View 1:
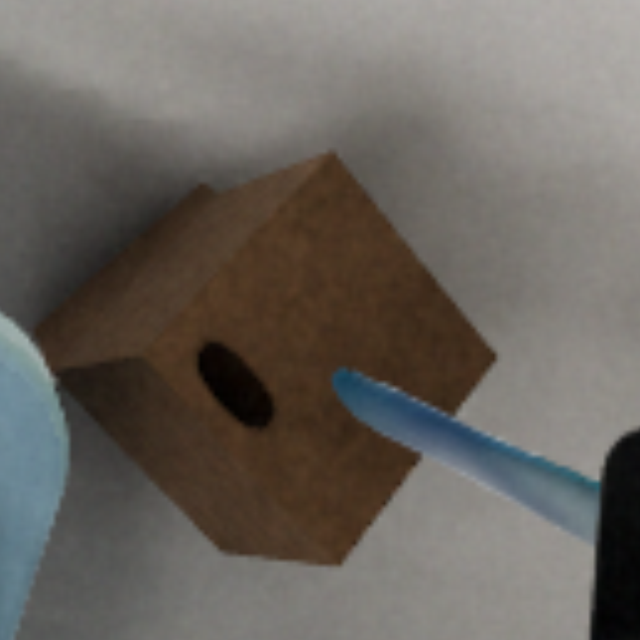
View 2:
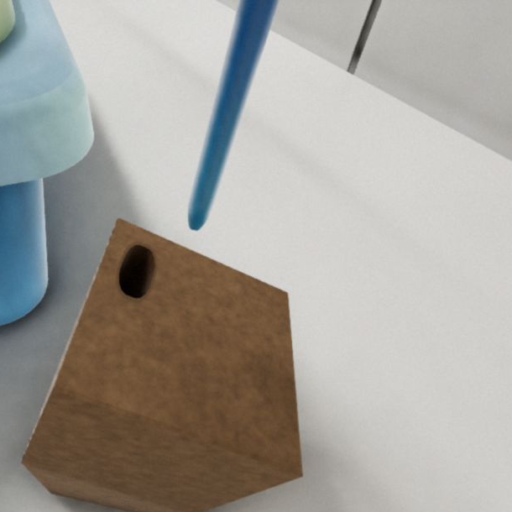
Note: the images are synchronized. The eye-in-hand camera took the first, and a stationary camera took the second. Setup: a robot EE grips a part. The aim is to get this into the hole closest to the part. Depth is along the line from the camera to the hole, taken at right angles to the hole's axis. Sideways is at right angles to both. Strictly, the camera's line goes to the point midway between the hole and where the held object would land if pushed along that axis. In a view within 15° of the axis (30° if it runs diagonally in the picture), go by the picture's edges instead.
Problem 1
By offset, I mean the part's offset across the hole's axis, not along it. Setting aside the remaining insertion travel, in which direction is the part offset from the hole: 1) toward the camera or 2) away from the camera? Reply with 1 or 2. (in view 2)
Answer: 1
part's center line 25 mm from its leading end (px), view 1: (423, 430)
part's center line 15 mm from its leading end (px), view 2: (218, 139)
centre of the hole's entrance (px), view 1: (236, 386)
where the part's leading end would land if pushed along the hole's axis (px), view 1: (276, 396)
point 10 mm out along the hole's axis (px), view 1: (265, 383)

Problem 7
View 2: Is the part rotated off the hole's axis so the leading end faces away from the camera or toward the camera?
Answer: away

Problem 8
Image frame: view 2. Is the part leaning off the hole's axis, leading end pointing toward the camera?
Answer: no
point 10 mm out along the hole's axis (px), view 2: (155, 237)
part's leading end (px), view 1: (343, 390)
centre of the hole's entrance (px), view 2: (137, 270)
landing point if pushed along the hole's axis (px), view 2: (149, 296)

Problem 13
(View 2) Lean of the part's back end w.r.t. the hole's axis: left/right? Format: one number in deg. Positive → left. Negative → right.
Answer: +13
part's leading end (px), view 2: (194, 223)

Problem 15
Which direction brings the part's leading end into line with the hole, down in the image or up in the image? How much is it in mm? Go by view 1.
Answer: 2 mm up

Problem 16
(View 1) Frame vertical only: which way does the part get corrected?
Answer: Toward the top

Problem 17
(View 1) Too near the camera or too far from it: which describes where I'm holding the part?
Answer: Too far from it.
